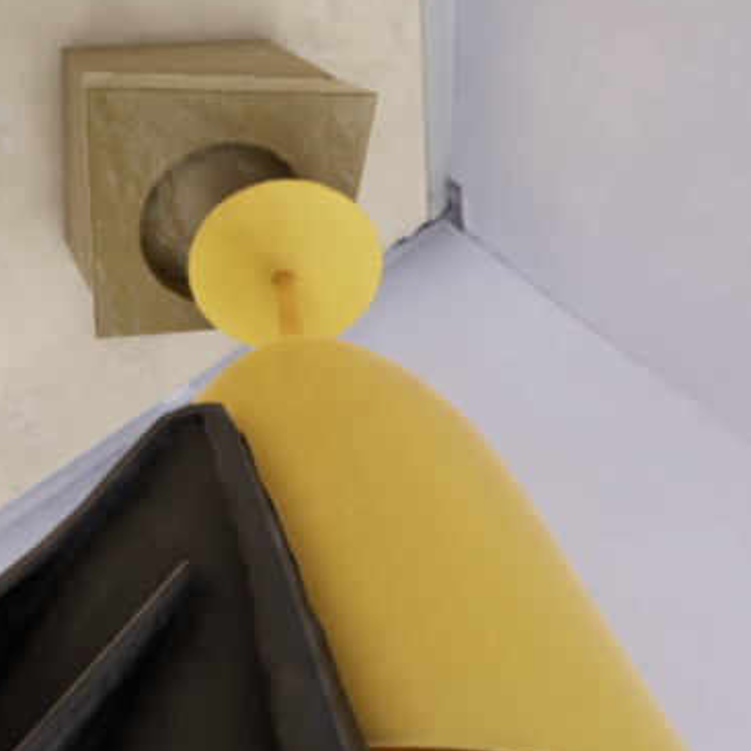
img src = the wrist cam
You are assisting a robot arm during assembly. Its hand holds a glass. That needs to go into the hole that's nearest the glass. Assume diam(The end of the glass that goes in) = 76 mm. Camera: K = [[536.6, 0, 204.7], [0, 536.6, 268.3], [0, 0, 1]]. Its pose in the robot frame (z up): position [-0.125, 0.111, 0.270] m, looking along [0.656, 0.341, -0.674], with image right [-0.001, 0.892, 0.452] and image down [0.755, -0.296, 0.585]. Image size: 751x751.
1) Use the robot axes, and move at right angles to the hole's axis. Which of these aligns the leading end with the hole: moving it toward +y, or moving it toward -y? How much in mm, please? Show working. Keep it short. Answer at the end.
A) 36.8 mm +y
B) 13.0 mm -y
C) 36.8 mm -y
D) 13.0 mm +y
Move to the right ≈ -13.6 mm, along [0.05, 0.97, 0.26]
Move toward the bottom of the picture ≈ -2.4 mm, along [0.98, -0.10, 0.20]
y: -13.6 × 0.97 + -2.4 × -0.1 = -13.0 mm
=> B

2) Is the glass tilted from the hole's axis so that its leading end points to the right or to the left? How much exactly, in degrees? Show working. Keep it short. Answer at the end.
Leading end at (283, 269)
50 mm back along its center line: (294, 345)
If it were straight, that would be at (336, 342)
The difference has a component of 40.1 px to the left
At about 2.98 px/mm, that's 40.1 / 2.98 = 13.5 mm
Its tail end leans asin(13.5 / 50) = 16° that way, so its leading end points to the right
=> 16° right

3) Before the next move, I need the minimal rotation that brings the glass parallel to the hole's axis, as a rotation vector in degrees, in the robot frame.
[-15, 1, -3]

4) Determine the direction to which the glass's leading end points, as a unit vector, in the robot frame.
[0.22, 0.49, -0.84]

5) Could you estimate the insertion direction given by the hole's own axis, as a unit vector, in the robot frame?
[0.22, 0.24, -0.95]

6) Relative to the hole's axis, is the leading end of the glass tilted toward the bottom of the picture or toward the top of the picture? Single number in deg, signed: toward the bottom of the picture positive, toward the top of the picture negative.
0

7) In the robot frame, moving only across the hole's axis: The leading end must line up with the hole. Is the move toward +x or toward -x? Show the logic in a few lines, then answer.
Move to the right ≈ -13.6 mm, along [0.05, 0.97, 0.26]
Move toward the bottom of the picture ≈ -2.4 mm, along [0.98, -0.10, 0.20]
x: -13.6 × 0.05 + -2.4 × 0.98 = -3.0 mm
=> -x

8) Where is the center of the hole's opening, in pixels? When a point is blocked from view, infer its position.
(226, 228)

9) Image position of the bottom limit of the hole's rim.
(224, 303)

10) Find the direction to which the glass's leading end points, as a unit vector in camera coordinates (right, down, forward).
[0.06, -0.48, 0.88]

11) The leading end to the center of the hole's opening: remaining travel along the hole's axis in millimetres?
38.6 mm

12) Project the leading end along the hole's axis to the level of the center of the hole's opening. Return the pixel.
(255, 231)
